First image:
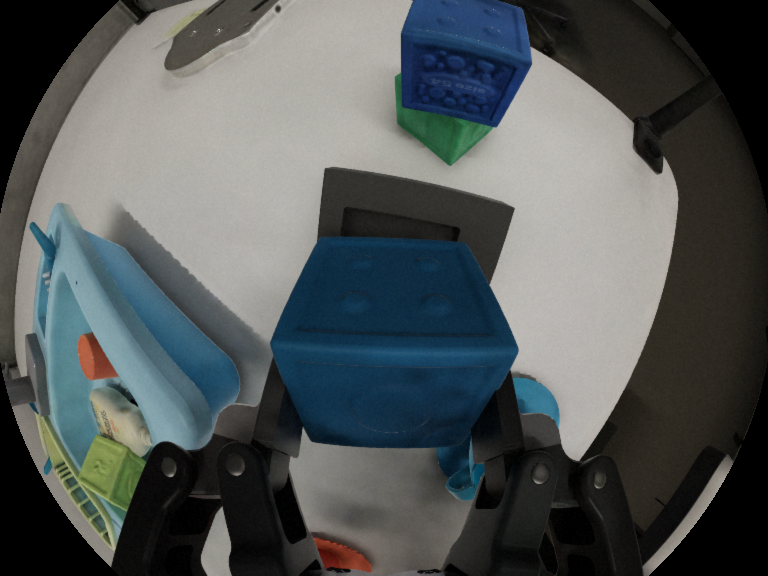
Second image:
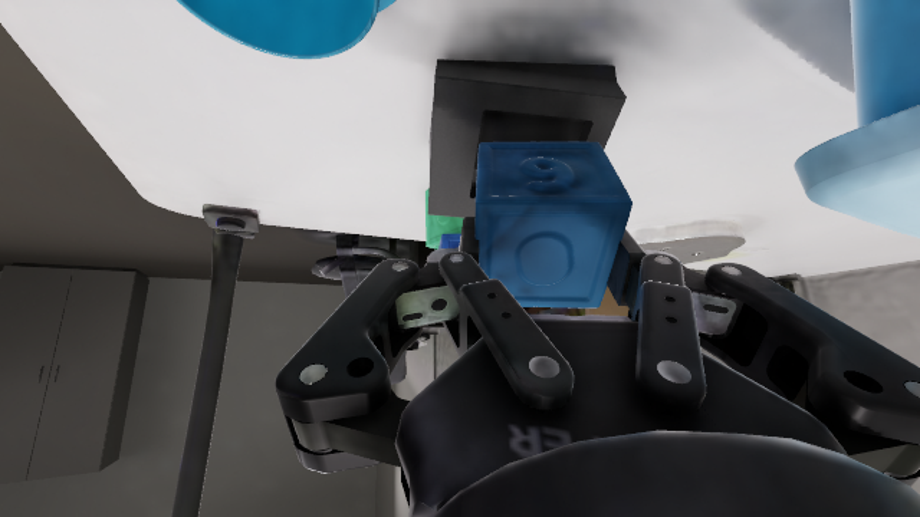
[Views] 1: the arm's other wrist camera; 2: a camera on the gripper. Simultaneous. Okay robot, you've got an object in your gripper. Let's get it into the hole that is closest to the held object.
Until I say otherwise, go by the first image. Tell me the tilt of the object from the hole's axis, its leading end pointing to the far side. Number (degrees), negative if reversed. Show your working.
If it were straight, the object would be seen about 30° from end-on
It's seen about 37° from end-on
Its rear end leans 37 - 30 = 7° to the far side, so its leading end points to the near side
=> -7

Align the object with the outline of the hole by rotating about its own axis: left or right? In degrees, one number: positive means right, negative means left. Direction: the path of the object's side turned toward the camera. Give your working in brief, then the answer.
Across its leading end, its midline runs from (324, 293) to (454, 298)
Matched to the hole, that would run from (324, 286) to (452, 305)
So it's rolled about 8° left
=> 8

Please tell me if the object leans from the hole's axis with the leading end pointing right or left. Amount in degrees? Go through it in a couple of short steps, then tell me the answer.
Leading end at (389, 296)
50 mm back along its center line: (389, 404)
If it were straight, that would be at (384, 390)
The difference has a component of 5.7 px right
At about 3.7 px/mm, that's 5.7 / 3.7 = 1.5 mm
Its rear end leans asin(1.5 / 50) = 2° that way, so its leading end points left
=> left, 2°

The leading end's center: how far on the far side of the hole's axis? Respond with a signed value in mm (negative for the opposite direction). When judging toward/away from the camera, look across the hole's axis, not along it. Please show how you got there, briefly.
The first image: leading end at (389, 296), hole at (392, 269)
The second image: leading end at (532, 192), hole at (526, 163)
Let g be the gap along the axis, d the offset away from the first image's camera, and s the offset to the right in the first image
s ≈ -0.5 mm
In the first image it looks 11.1 mm out along the axis: 0.4 g + 0.92 d = 11.1
In the second image it looks 14.9 mm out along the axis: 0.56 g - 0.81 d - 0.2 s = 14.9
Solving: g = 26.9 mm, d = 0.4 mm
=> 0.4
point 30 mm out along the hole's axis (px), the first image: (391, 299)
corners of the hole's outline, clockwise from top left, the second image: (483, 108), (594, 121), (560, 206), (469, 198)
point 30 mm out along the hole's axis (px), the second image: (532, 196)
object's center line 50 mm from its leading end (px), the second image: (544, 255)
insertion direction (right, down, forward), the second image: [0.02, -0.74, 0.68]
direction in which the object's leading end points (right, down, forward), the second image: [0.06, -0.64, 0.77]
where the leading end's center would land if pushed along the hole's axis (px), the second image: (527, 162)
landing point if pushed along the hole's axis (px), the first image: (391, 270)
